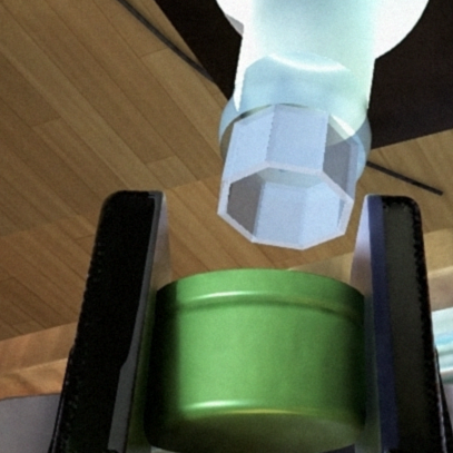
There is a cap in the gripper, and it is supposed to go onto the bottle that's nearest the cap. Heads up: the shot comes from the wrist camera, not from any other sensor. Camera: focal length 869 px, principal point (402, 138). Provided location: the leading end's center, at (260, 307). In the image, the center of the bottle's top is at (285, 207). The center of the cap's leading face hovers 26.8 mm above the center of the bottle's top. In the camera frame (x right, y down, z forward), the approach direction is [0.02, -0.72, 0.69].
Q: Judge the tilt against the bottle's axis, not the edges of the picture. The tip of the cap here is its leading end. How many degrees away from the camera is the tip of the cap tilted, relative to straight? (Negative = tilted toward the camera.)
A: -13°
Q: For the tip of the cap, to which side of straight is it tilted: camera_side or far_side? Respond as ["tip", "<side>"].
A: ["tip", "camera_side"]
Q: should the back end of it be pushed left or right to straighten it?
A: left
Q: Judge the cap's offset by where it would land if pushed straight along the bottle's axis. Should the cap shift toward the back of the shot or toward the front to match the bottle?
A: Toward the back
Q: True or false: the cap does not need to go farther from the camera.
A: False
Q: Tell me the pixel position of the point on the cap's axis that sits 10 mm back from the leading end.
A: (257, 387)
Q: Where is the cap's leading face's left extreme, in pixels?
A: (148, 305)
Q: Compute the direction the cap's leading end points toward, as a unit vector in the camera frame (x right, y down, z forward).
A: [-0.04, -0.86, 0.50]
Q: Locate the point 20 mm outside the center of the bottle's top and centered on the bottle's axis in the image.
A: (268, 316)
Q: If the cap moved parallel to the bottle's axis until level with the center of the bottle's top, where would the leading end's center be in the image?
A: (285, 153)
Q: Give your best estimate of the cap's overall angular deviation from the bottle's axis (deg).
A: 14 degrees
